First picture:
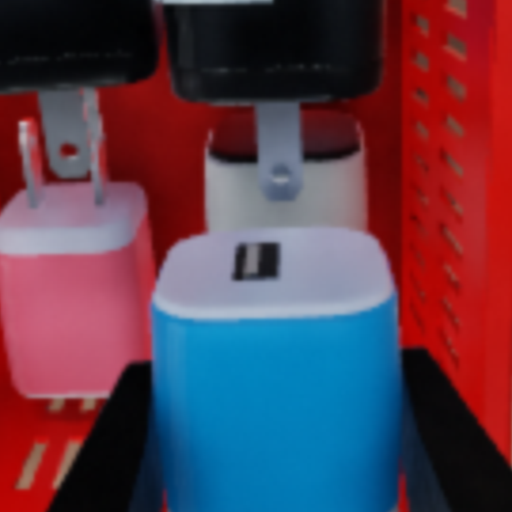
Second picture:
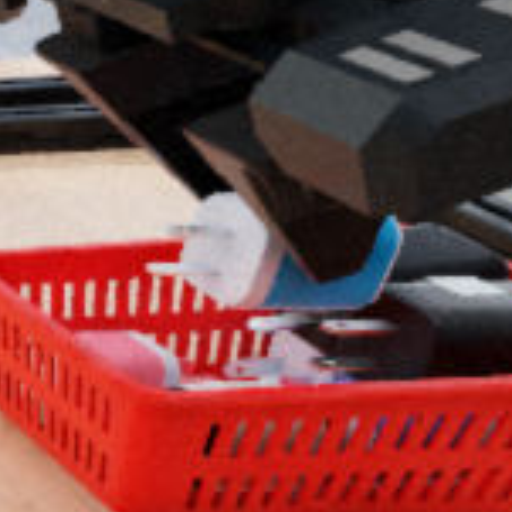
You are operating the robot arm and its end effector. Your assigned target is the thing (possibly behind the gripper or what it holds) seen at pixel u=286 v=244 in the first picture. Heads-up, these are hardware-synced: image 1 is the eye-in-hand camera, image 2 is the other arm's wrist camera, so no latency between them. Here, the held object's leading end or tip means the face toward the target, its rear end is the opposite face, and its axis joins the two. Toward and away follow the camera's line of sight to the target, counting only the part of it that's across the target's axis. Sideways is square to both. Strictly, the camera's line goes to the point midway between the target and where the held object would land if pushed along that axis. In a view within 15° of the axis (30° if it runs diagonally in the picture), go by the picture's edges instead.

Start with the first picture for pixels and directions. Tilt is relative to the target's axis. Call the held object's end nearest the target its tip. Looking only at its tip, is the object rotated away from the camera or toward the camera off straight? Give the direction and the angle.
Away from the camera, 3°
